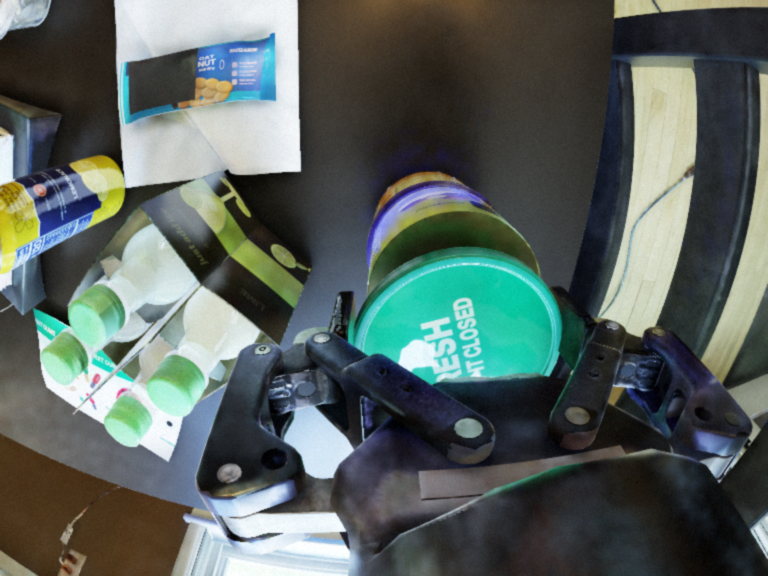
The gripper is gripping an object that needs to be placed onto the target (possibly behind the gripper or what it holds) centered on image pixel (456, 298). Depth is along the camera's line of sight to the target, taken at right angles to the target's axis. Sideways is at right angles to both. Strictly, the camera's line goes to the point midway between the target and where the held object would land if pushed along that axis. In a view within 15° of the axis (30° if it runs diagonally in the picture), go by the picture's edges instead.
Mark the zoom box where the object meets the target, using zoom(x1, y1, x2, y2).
zoom(300, 150, 630, 480)
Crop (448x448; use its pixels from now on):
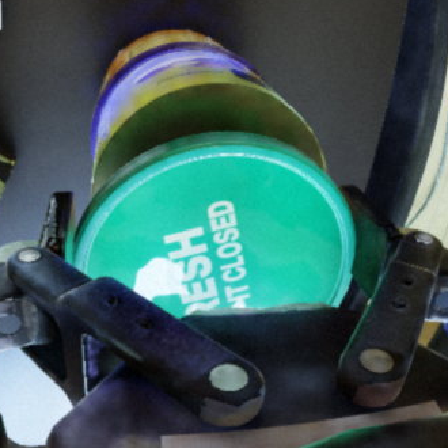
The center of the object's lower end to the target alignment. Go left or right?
Right
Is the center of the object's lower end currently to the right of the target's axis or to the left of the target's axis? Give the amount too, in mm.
Left, 6 mm
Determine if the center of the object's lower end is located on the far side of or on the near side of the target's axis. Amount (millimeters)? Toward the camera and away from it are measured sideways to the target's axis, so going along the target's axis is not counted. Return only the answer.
Far side, 8 mm
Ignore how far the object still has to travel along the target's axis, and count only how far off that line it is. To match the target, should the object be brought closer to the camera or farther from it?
Closer
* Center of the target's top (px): x=212, y=201
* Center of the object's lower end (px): x=215, y=268
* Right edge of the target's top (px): x=324, y=163
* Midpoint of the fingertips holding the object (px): x=204, y=198
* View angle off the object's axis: 36°
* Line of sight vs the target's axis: 29°
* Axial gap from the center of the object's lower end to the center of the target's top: 27 mm
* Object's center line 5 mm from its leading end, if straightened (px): x=218, y=277
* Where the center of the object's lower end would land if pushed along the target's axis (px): x=203, y=224
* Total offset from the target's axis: 10 mm
